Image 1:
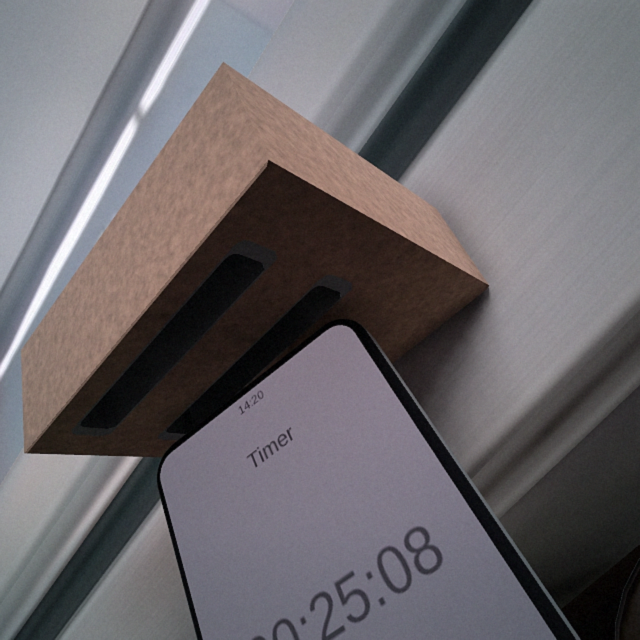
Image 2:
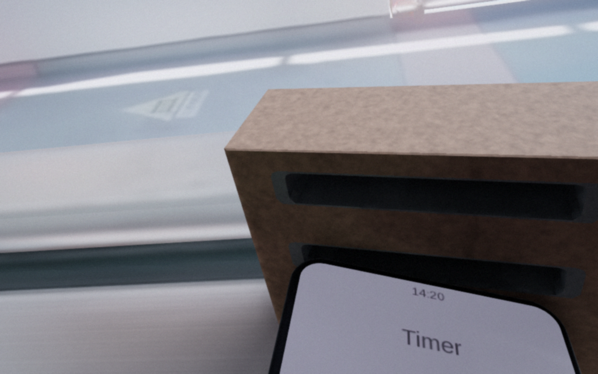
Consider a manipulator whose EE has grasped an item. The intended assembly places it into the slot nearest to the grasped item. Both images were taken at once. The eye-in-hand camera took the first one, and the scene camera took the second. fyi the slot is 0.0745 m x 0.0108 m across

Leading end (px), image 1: (253, 390)
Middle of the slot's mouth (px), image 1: (246, 369)
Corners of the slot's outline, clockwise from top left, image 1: (163, 432), (317, 283), (344, 294), (191, 434)
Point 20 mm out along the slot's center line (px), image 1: (265, 429)
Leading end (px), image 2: (421, 287)
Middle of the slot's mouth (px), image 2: (422, 268)
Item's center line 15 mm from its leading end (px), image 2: (424, 332)
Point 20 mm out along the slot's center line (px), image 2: (414, 324)
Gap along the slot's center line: 8 mm
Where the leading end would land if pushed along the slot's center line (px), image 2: (424, 267)
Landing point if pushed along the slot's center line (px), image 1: (246, 367)
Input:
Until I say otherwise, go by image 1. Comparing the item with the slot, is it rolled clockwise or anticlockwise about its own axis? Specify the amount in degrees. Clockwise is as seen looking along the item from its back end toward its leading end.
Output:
17° clockwise
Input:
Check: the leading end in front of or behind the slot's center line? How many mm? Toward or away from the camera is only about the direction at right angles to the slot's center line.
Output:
1 mm in front
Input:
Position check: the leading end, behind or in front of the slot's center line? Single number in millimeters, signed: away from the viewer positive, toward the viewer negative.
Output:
-1
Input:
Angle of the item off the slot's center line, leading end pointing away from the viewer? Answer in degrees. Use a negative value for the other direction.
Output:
6
